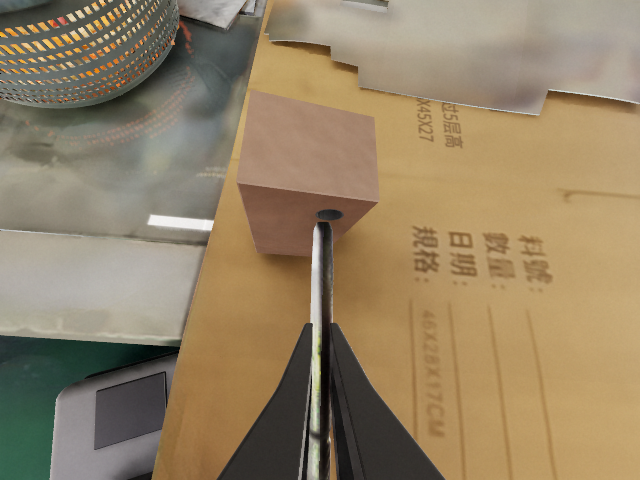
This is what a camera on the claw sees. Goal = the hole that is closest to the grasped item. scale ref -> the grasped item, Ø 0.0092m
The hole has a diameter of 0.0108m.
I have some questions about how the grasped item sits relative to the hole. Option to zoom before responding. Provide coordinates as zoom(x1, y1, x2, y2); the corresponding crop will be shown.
zoom(260, 190, 360, 290)
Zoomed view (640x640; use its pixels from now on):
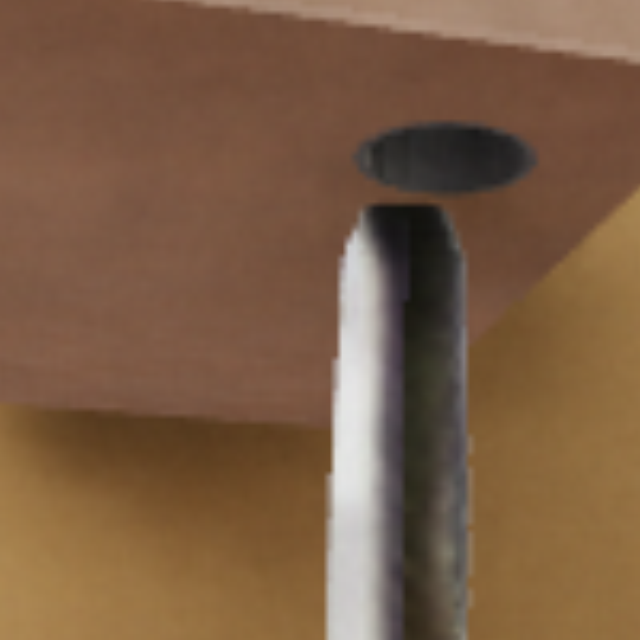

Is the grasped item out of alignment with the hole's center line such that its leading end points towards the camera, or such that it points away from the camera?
Towards

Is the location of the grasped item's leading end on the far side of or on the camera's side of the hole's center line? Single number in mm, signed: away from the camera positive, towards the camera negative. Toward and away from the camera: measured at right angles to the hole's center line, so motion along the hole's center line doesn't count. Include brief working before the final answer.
Leading end at x=405, y=203, hole at x=445, y=160
Gap along the axis ≈ 1.3 mm
Pushed straight in, it lands at x=405, y=185
Its miss has a component of 25.4 px away from the camera
Scale that way ≈ 5.86 px/mm
Offset = 25.4 / 5.86 = 4.3 mm
So: 4.3
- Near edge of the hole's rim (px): x=447, y=125
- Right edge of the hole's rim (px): x=529, y=162
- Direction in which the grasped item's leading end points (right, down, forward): [0.02, -0.99, 0.10]
